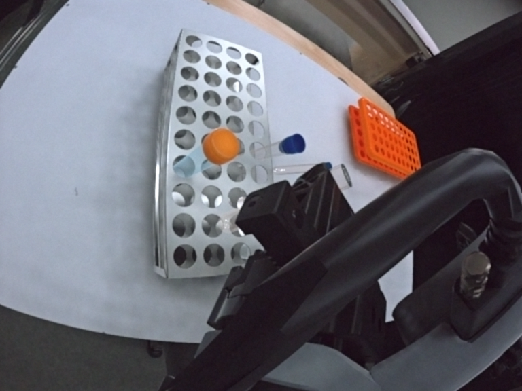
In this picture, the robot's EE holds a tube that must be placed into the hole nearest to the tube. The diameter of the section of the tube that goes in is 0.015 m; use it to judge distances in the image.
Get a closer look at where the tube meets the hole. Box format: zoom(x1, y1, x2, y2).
zoom(170, 180, 270, 280)
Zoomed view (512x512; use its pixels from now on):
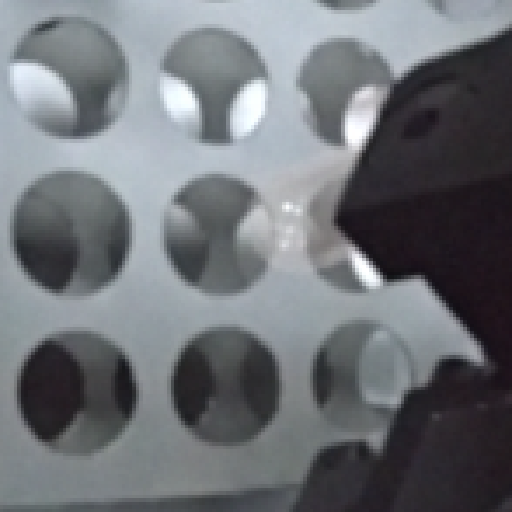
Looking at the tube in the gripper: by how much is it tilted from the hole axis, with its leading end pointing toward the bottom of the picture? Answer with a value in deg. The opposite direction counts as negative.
6.9
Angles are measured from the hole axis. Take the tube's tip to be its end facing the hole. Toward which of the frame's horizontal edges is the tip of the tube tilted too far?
Toward the bottom edge
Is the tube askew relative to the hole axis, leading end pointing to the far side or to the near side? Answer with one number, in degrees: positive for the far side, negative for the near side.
-28.4
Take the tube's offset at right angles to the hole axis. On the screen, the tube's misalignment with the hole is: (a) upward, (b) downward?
(b) downward
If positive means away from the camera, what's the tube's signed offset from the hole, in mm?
+2.9 mm
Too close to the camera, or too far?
Too far.
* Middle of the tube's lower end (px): [262, 235]
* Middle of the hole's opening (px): [219, 235]
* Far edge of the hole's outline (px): [273, 223]
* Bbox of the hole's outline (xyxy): [163, 176, 274, 294]
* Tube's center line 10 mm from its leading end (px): [313, 215]
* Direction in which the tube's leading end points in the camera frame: [-0.82, 0.35, 0.45]
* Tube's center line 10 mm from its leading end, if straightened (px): [289, 229]
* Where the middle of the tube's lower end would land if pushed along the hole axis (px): [238, 240]
